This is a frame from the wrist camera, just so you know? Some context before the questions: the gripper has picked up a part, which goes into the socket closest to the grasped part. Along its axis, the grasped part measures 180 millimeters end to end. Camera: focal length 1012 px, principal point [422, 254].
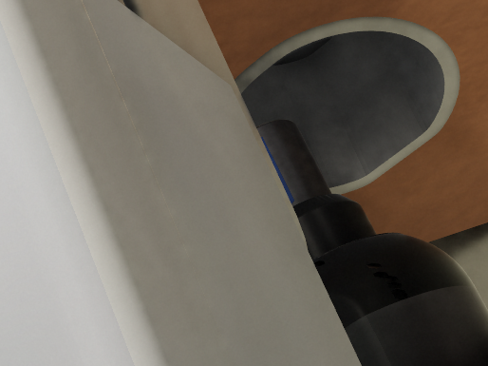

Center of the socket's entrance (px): [338, 117]
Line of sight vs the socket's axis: 53°
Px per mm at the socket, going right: 6.3
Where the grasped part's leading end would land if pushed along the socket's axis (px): [260, 125]
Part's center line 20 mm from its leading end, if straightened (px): [307, 242]
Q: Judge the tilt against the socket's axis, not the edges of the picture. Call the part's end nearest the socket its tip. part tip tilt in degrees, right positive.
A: -4
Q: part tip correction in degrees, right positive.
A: 4
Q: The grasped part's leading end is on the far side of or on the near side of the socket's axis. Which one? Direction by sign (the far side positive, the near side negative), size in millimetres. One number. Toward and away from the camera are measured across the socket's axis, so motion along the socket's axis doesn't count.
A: -6
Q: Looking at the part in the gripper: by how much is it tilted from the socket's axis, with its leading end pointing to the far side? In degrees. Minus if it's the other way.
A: -12
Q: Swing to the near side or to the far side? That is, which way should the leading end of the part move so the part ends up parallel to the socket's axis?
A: Far side
